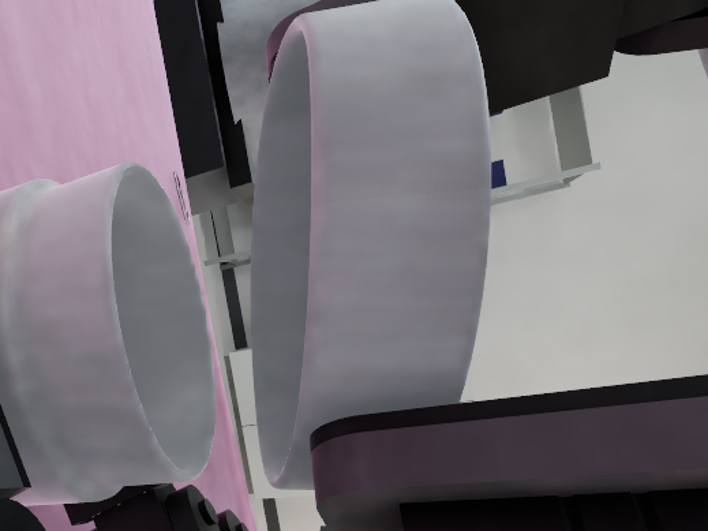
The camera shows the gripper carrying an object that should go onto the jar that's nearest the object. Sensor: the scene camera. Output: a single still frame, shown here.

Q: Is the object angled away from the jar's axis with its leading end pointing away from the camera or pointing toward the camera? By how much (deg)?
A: 14 degrees toward
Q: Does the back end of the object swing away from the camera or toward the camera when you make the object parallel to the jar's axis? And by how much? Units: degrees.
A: 14 degrees toward
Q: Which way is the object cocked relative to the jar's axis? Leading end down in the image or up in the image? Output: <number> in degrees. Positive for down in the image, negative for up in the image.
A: -11
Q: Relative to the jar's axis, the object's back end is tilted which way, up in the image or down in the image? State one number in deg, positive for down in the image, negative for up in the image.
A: 11
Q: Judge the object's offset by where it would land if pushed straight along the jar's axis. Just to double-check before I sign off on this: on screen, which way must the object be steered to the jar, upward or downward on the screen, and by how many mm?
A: Downward, 4 mm
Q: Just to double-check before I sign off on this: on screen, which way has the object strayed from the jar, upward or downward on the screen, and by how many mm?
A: Upward, 4 mm
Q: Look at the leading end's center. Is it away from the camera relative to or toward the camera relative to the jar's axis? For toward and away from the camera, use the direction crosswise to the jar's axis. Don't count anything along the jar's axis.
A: Toward
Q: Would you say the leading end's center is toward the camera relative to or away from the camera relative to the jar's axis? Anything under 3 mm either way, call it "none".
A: Toward
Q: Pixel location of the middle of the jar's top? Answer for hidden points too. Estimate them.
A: [172, 321]
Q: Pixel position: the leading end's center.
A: [268, 268]
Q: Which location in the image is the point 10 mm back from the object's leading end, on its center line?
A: [355, 264]
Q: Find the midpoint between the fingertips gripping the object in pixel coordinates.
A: [331, 256]
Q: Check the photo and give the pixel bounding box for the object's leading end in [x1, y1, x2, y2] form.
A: [248, 18, 309, 488]
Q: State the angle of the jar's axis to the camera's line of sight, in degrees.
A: 74
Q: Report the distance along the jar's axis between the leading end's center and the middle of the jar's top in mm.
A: 15 mm
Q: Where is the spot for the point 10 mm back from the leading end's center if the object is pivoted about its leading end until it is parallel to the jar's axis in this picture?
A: [357, 247]
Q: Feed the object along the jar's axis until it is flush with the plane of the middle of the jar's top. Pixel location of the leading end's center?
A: [156, 294]
